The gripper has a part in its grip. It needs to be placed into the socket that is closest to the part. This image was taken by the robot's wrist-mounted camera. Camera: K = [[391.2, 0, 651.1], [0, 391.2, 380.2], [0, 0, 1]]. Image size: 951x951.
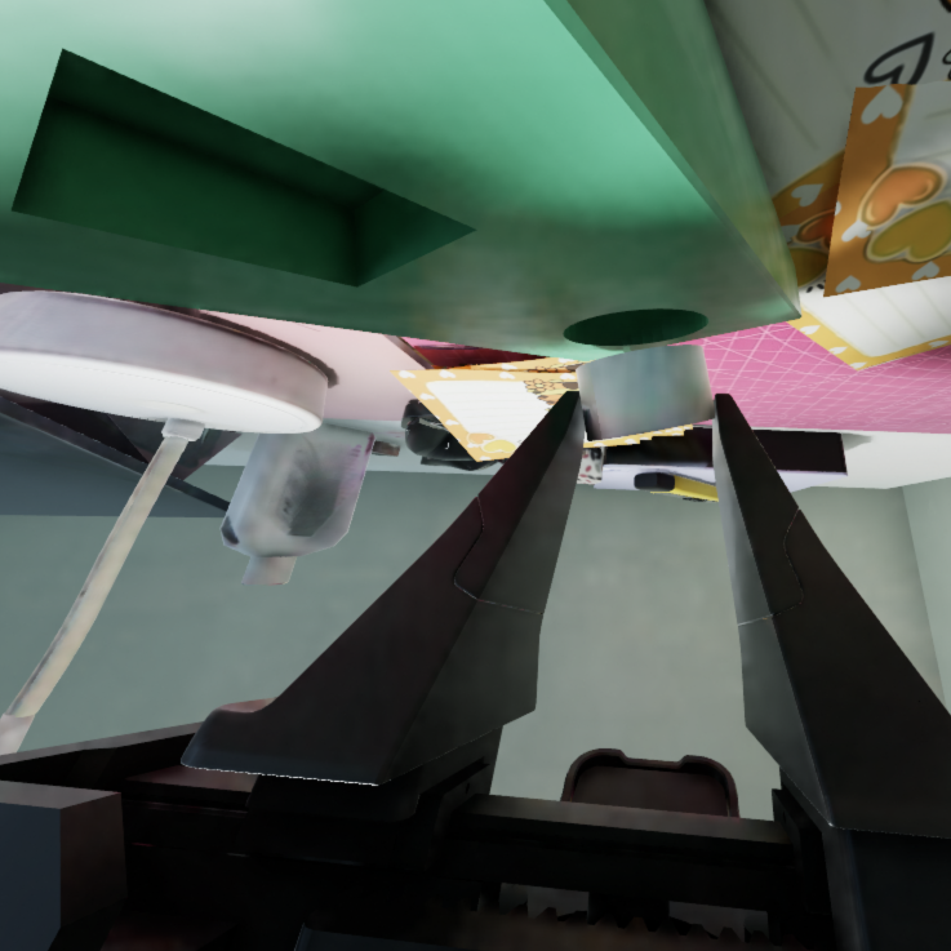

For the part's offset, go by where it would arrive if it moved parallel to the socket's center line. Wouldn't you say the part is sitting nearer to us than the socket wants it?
No
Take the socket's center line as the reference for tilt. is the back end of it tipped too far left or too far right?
right
